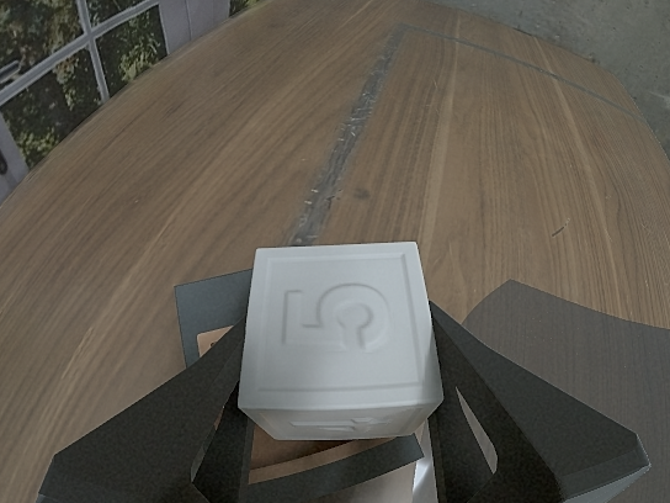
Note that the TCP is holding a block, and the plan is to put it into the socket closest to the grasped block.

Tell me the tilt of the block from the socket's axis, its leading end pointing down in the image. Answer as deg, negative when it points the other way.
3
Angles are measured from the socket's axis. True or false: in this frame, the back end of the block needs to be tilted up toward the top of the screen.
False
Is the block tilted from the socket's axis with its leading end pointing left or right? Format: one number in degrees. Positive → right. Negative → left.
8
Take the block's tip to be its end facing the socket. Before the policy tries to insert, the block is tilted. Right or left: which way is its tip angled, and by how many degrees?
Right, 8 degrees
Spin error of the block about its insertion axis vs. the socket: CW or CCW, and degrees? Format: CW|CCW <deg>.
CW 18
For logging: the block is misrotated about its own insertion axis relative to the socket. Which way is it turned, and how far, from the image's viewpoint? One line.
clockwise 18 degrees
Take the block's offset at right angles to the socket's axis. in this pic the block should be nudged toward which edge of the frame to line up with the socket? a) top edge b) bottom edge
b
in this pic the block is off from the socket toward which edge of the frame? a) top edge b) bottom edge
a
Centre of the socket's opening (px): (291, 388)
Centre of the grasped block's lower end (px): (341, 376)
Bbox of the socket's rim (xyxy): [209, 310, 381, 473]
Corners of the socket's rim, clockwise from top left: (209, 342), (334, 310), (381, 431), (241, 473)
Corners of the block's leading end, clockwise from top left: (280, 321), (399, 317), (412, 435), (273, 440)
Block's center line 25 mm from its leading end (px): (340, 353)
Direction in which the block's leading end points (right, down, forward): [0.07, 0.65, 0.75]
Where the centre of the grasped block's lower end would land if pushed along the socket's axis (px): (338, 382)
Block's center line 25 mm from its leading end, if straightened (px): (350, 357)
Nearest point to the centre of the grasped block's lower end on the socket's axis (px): (291, 383)
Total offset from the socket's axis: 19.8 mm
